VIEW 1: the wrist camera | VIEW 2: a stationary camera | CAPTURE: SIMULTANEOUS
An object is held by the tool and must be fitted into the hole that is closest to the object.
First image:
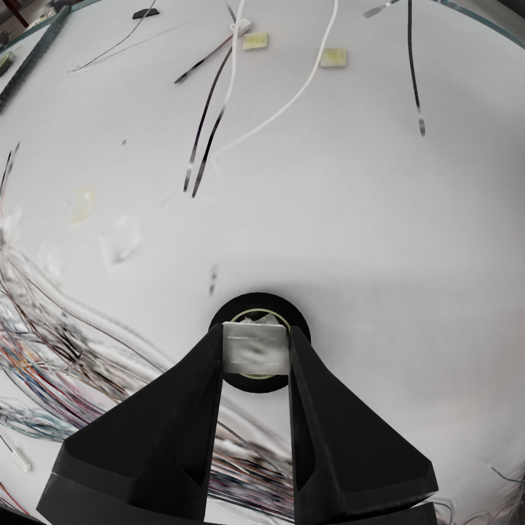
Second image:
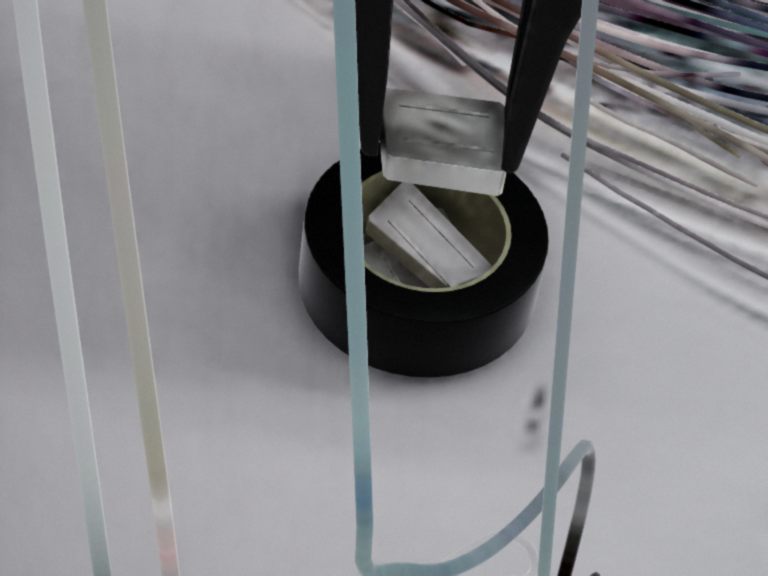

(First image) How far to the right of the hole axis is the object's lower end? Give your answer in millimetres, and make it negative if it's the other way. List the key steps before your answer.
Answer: Leading end at [257, 346], hole at [258, 344]
Gap along the axis ≈ 29.7 mm
Pushed straight in, it lands at [259, 335]
Its miss has a component of 1.1 px to the right
Scale that way ≈ 1.86 px/mm
Offset = 1.1 / 1.86 = 0.6 mm
So: 0.6
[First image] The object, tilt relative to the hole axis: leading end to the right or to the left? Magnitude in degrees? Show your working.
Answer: Leading end at [257, 346]
10 mm back along its center line: [256, 350]
If it were straight, that would be at [255, 351]
The difference has a component of 0.2 px to the right
At about 2.57 px/mm, that's 0.2 / 2.57 = 0.1 mm
Its tail end leans asin(0.1 / 10) = 1° that way, so its leading end points to the left
So: left, 1°
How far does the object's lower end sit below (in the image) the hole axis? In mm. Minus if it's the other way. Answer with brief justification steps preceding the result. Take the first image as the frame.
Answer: Leading end at [257, 346], hole at [258, 344]
Gap along the axis ≈ 29.7 mm
Pushed straight in, it lands at [259, 335]
Its miss has a component of 9.4 px toward the top of the picture
Scale that way ≈ 1.81 px/mm
Offset = 9.4 / 1.81 = 5.2 mm
So: -5.2
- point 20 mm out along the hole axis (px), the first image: [256, 353]
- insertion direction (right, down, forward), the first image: [0.03, 0.11, 0.99]
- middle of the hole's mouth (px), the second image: [427, 226]
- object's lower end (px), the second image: [438, 154]
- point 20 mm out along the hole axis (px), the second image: [437, 167]
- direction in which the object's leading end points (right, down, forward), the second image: [-0.09, 0.61, 0.79]
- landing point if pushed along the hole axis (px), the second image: [423, 242]
